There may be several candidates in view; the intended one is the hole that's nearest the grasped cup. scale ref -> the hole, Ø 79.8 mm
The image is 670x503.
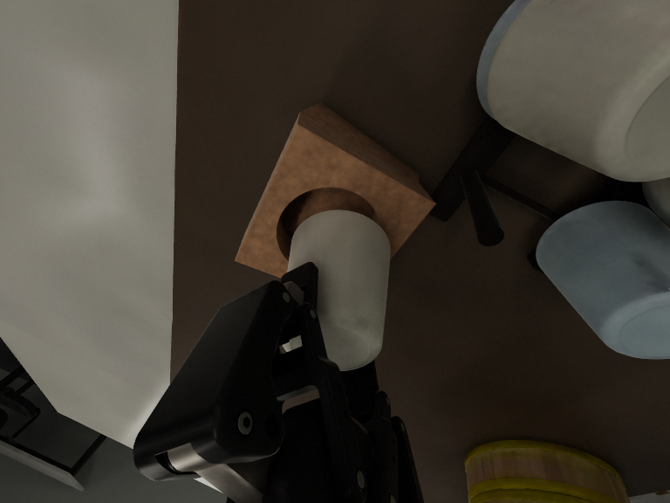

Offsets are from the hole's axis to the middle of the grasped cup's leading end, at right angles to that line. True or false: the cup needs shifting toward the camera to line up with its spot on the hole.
True

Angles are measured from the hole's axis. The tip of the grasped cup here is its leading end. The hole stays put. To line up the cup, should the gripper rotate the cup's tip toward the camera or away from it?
Rotate the tip 5° away from the camera.

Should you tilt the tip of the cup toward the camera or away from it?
away

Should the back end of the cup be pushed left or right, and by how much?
Right, 9°

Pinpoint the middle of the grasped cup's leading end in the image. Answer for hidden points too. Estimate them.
[340, 251]

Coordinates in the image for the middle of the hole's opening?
[329, 236]

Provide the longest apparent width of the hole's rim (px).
104

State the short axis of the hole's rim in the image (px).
89

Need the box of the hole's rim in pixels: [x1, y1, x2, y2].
[276, 187, 380, 276]

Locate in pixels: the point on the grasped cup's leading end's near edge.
[335, 209]

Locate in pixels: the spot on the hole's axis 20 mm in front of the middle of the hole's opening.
[330, 251]

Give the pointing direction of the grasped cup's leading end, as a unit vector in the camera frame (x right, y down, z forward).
[0.09, -0.65, 0.76]

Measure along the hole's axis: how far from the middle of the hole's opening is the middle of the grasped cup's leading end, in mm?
7.1 mm

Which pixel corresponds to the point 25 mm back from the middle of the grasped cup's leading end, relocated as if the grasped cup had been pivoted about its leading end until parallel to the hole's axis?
[343, 272]

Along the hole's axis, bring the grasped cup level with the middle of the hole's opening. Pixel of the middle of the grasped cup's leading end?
[339, 246]

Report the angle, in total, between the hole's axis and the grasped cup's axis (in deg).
10
